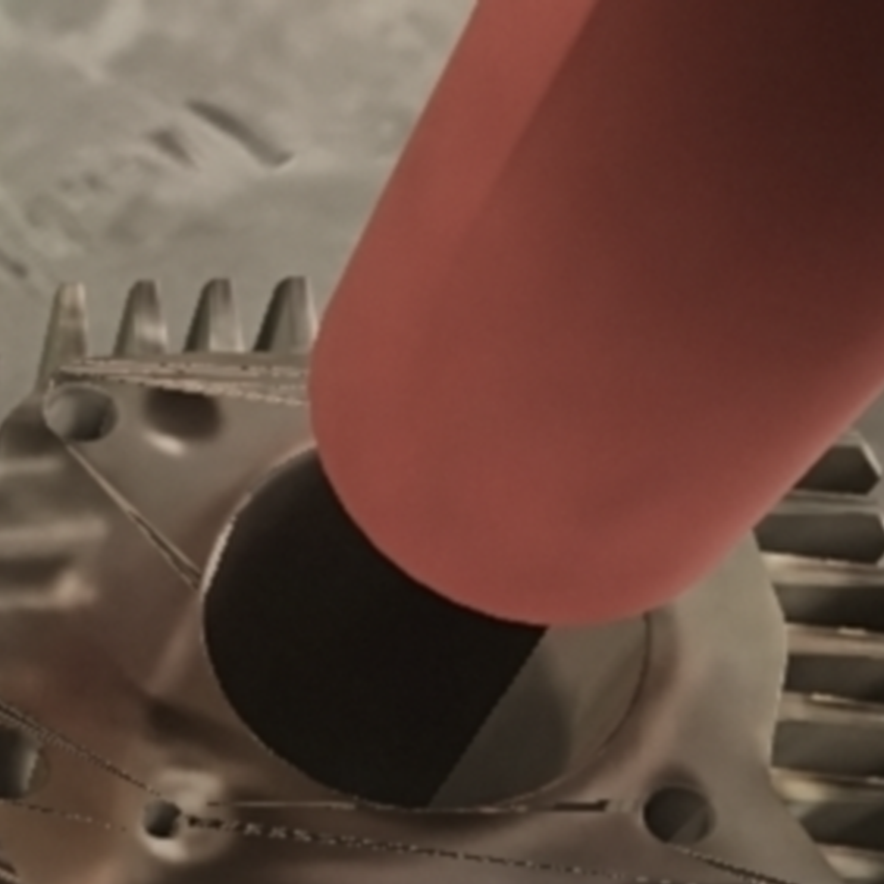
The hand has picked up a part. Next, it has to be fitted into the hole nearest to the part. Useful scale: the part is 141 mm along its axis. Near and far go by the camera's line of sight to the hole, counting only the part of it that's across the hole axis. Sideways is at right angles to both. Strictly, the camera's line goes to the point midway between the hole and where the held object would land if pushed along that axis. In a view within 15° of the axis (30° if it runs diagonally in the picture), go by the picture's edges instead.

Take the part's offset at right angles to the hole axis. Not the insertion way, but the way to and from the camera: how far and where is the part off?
6 mm too far from the camera
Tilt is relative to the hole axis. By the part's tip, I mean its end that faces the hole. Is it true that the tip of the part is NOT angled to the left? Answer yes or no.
no
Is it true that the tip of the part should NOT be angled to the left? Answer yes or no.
yes
